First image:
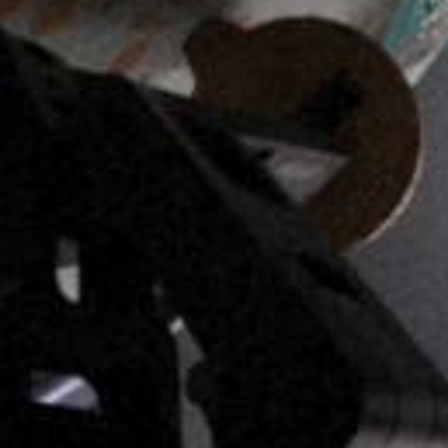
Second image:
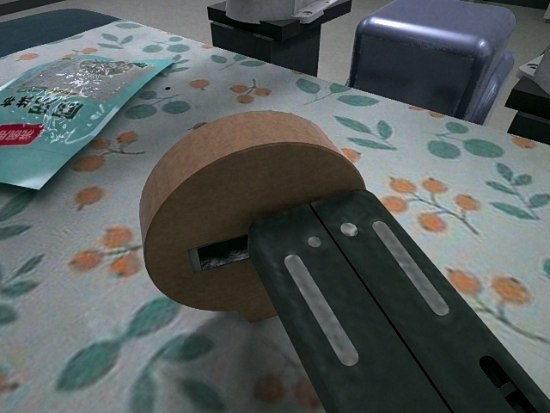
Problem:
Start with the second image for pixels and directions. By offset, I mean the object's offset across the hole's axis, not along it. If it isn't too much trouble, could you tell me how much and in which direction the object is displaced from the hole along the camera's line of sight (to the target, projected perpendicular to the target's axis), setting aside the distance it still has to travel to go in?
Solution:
10 mm toward the camera
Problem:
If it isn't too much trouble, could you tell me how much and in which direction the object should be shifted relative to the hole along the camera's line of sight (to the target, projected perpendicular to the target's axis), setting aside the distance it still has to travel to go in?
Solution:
10 mm away from the camera
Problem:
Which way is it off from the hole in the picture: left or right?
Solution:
Right
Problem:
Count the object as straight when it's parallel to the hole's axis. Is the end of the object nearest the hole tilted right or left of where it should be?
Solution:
left
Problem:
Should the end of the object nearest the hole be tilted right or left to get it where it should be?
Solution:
right
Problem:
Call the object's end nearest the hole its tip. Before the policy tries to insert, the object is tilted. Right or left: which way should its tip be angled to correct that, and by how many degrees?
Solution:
Right, 4 degrees
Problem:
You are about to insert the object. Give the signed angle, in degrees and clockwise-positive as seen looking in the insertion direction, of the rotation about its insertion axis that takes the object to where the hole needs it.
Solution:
-2°
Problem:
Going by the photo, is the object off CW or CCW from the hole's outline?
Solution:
It's off 2° CW.
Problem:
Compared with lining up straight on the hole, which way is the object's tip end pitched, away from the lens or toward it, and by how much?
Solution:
Toward the lens, 8°
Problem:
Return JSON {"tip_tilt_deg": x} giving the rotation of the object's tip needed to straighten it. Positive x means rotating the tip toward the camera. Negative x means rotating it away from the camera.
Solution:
{"tip_tilt_deg": -8}
